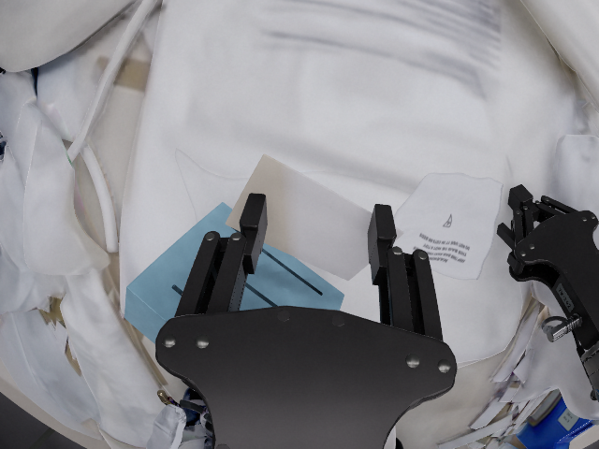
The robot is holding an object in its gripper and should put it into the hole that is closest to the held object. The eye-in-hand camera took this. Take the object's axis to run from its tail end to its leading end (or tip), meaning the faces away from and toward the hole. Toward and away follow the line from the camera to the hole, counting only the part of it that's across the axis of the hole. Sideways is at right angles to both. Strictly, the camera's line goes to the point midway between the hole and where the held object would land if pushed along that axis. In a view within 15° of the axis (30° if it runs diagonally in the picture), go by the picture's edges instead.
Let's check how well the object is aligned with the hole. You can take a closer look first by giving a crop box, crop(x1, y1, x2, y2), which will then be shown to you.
crop(120, 140, 390, 410)
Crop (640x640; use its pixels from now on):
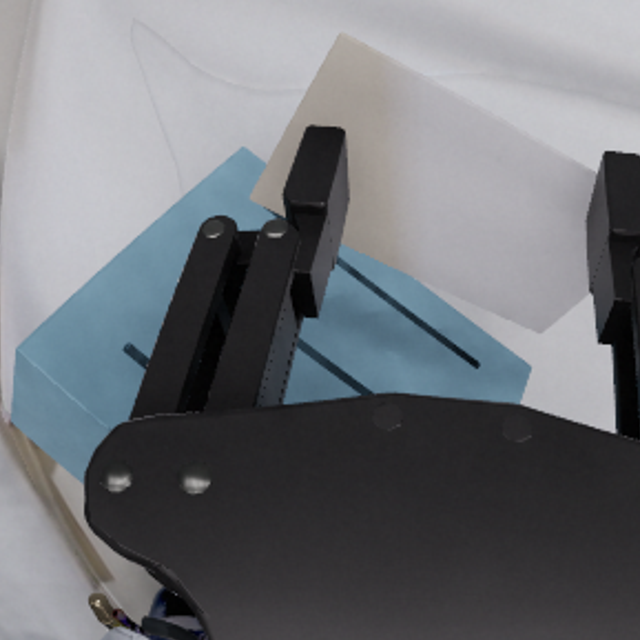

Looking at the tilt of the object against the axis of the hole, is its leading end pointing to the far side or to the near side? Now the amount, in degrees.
far side, 1 deg

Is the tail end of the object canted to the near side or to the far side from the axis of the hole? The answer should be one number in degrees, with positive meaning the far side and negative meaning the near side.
-1

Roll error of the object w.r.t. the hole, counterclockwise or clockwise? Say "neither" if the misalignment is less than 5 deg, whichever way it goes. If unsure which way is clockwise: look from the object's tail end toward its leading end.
counterclockwise

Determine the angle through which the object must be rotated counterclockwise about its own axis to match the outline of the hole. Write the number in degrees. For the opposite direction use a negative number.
-17

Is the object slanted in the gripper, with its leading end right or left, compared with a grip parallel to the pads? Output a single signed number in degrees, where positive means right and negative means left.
-28

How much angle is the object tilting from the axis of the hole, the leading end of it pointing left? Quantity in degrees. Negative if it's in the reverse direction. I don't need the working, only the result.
0

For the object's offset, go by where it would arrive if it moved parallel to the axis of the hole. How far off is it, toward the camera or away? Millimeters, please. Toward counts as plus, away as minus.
-6.7 mm

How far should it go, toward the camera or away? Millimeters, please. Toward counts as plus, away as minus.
+6.7 mm
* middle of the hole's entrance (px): [322, 360]
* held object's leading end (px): [404, 271]
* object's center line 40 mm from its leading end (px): [509, 150]
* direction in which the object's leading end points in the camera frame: [-0.50, 0.61, 0.61]
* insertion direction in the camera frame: [-0.51, 0.61, 0.61]
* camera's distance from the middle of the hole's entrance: 17.2 cm
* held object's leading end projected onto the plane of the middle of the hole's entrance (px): [337, 346]
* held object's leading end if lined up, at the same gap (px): [388, 286]
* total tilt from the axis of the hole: 1 deg
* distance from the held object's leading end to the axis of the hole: 6.7 mm
